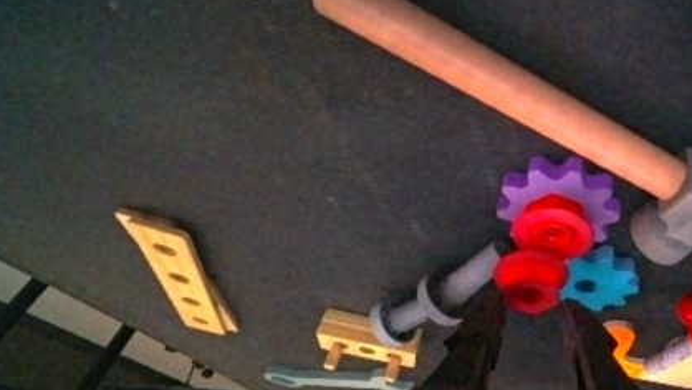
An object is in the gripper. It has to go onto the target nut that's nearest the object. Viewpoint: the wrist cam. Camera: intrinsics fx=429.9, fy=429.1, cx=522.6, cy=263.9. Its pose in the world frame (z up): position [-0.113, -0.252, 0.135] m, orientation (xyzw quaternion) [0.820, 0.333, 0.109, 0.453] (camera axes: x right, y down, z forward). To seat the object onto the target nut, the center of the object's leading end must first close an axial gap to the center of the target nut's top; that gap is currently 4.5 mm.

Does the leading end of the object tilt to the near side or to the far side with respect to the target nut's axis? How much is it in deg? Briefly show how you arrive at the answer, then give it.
Leading end at (531, 274)
10 mm back along its center line: (531, 291)
If it were straight, that would be at (528, 292)
The difference has a component of 1.2 px to the near side
At about 1.16 px/mm, that's 1.2 / 1.16 = 1.0 mm
Its back end leans asin(1.0 / 10) = 6° that way, so its leading end points to the far side
Answer: far side, 6 degrees
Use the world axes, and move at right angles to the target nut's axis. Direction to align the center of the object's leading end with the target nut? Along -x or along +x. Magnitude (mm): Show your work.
Move right ≈ 7.3 mm, along [0.78, 0.62, 0.00]
Move to the far side ≈ -22.4 mm, along [0.62, -0.78, 0.00]
x: 7.3 × 0.78 + -22.4 × 0.62 = -8.2 mm
Answer: -x, 8.2 mm
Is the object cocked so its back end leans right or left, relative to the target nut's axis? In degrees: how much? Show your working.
Leading end at (531, 274)
10 mm back along its center line: (531, 291)
If it were straight, that would be at (528, 292)
The difference has a component of 2.3 px right
At about 2.27 px/mm, that's 2.3 / 2.27 = 1.0 mm
Its back end leans asin(1.0 / 10) = 6° that way, so its leading end points left
Answer: right, 6 degrees
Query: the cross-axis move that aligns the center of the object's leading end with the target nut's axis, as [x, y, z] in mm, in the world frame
[-8.2, 22.1, 0.0]
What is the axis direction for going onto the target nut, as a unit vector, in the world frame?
[0.00, 0.00, -1.00]
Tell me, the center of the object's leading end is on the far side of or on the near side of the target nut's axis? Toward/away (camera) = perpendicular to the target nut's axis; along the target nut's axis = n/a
far side
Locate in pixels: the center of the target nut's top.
(552, 237)
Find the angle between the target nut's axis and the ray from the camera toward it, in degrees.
52 degrees
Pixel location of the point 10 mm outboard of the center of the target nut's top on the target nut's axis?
(550, 257)
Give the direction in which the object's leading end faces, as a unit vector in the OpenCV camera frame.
[0.02, -0.76, 0.65]
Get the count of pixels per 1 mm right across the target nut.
2.4
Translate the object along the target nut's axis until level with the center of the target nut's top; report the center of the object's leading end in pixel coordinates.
(532, 266)
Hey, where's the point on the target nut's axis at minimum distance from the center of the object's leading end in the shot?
(551, 246)
